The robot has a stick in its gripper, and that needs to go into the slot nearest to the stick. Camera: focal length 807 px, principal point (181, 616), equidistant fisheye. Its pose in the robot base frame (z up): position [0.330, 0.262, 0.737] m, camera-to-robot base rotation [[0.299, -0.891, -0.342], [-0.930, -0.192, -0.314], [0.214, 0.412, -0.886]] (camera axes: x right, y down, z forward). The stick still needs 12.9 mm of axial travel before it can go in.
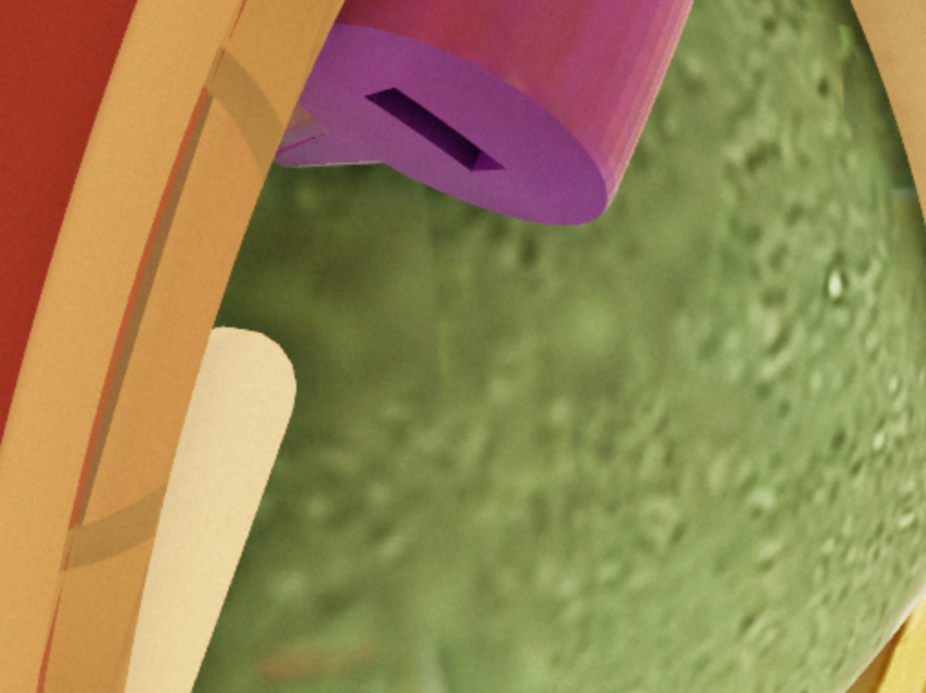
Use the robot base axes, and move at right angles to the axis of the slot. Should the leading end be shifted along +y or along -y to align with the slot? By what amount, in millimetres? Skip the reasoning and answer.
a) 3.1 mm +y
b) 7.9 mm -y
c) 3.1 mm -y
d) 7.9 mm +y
c
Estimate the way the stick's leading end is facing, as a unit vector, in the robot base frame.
[1.00, -0.03, -0.04]
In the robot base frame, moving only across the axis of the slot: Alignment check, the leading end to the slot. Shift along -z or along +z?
+z
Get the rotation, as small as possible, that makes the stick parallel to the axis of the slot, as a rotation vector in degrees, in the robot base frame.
[0, -2, -6]
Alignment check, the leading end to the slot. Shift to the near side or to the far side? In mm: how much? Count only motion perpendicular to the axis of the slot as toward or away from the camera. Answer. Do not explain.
Near side, 0.5 mm
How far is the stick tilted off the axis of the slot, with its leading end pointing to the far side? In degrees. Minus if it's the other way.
0
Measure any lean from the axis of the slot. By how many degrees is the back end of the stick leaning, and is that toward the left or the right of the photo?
7°, toward the right.
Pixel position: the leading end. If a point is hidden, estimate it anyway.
(251, 331)
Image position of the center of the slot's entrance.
(436, 131)
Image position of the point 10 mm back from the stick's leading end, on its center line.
(184, 528)
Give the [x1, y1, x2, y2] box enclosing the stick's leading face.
[197, 313, 305, 350]
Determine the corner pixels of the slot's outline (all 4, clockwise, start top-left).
(363, 96), (394, 87), (506, 169), (471, 171)
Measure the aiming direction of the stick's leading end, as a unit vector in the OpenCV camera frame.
[0.31, -0.90, -0.30]
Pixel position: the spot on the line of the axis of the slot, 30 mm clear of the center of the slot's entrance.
(165, 678)
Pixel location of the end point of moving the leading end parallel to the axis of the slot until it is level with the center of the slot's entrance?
(366, 101)
